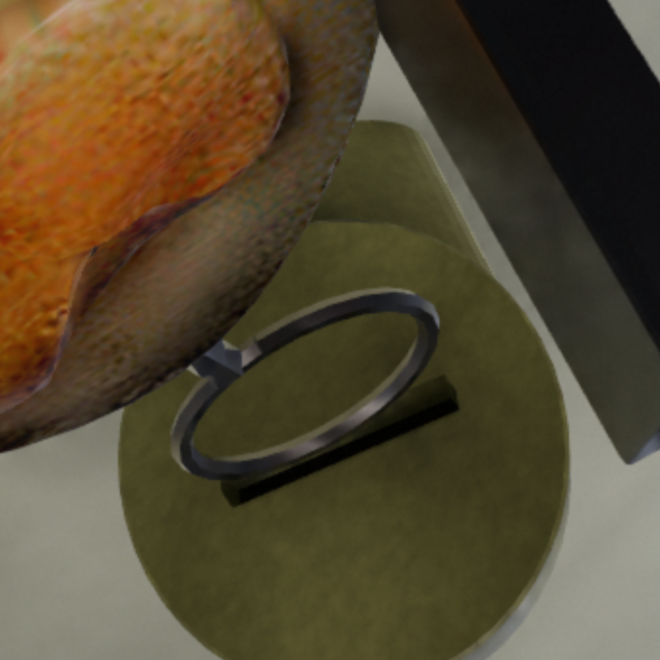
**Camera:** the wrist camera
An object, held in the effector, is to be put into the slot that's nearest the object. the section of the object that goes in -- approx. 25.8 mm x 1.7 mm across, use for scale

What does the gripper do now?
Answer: Tilt the object's back end 4° right and 7° down in the image, pivoting on its leading end. Twist it 6° clockwise, as seen from its back end. Move the object 4 mm left and 6 mm up in the image. Then push it straight in.
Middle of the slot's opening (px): (339, 440)
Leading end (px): (335, 435)
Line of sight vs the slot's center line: 13°
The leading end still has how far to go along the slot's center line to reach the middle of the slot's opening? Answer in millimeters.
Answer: Hard to tell when looking along the axis: about 24 to 45 mm. A look from the side would help.
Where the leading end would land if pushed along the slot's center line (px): (372, 495)
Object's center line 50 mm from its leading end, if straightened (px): (246, 289)
